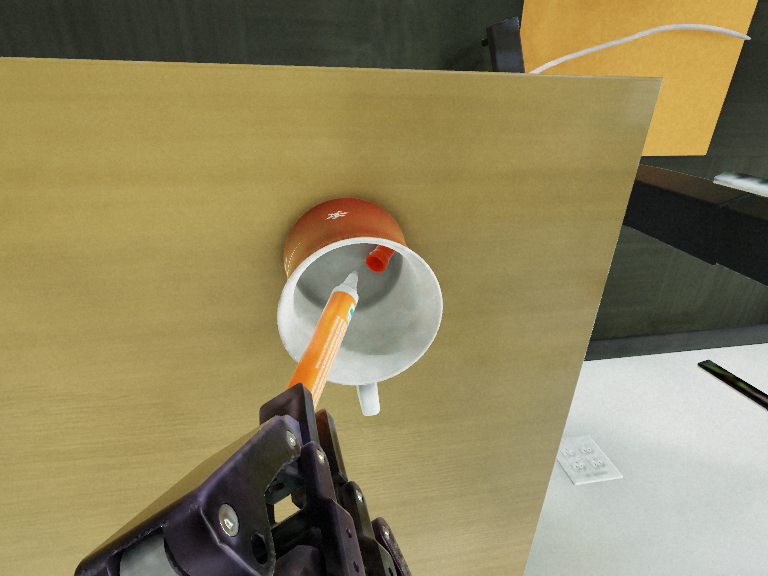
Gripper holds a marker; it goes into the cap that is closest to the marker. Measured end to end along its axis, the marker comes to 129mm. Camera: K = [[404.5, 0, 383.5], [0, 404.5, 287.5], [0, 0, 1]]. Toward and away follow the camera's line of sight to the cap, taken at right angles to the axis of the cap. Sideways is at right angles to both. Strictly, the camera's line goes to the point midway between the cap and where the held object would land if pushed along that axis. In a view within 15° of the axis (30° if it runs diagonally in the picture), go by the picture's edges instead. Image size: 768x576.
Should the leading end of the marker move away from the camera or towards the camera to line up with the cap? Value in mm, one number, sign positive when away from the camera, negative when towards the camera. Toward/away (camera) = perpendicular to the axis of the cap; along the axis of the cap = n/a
0.3
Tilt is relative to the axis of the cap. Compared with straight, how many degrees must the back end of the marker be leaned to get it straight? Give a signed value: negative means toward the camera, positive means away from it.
+12°
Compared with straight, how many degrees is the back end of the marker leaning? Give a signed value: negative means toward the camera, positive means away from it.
-12°
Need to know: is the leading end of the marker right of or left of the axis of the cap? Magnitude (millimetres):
7.2 mm left
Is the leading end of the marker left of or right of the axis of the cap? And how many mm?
7.2 mm left
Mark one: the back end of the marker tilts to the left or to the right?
right
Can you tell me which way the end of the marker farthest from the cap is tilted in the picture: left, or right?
Right
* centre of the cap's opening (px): x=375, y=263
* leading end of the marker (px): x=355, y=272
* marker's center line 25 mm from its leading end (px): x=345, y=296
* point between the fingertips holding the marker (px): x=298, y=412
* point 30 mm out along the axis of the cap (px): x=354, y=292
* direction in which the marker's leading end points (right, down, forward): [0.20, -0.61, 0.76]
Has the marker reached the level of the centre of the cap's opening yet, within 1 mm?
no
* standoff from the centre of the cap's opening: 16.8 mm
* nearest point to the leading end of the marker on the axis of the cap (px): x=364, y=279
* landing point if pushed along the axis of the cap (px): x=367, y=257
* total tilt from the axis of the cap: 15°
